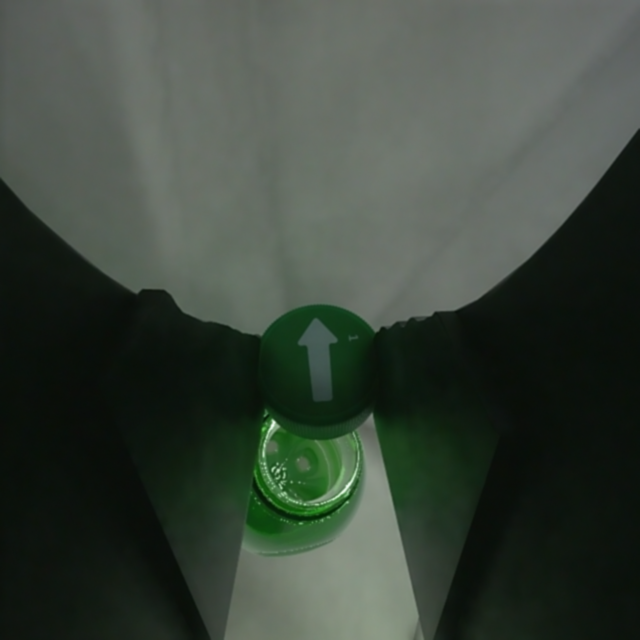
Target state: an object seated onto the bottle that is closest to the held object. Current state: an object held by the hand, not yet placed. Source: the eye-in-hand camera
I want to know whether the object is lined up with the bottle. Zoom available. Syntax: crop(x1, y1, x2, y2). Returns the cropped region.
crop(150, 240, 490, 580)
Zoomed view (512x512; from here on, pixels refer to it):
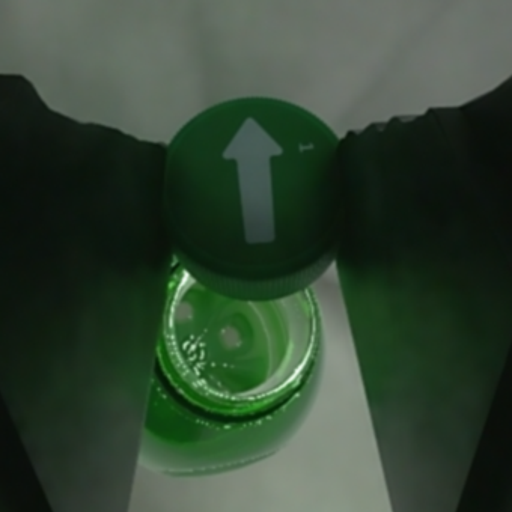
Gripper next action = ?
Tilt the object's back end 9.4° right and 6.2° toward the bottom of the picture, pivoting on its leading end. Shift the object 0.0015 m left and 0.0170 m toward the bottom of the picture. Then slide it straight on.
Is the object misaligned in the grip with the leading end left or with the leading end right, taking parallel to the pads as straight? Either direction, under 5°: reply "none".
none
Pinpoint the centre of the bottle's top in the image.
(243, 320)
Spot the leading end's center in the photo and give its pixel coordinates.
(256, 209)
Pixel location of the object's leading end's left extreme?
(164, 211)
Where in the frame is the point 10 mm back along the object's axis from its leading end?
(255, 185)
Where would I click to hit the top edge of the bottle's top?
(244, 241)
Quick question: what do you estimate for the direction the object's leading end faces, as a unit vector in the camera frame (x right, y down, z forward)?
[0.01, 0.49, 0.87]
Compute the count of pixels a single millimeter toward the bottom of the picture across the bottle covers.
6.6
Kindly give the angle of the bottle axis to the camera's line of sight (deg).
9.2°
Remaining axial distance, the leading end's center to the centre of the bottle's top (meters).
Unclear from nearly end-on: about 0.0000 to 0.0080 m. A side view would settle it.
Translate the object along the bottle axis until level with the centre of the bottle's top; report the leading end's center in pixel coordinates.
(252, 215)
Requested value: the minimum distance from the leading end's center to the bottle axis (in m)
0.0171 m
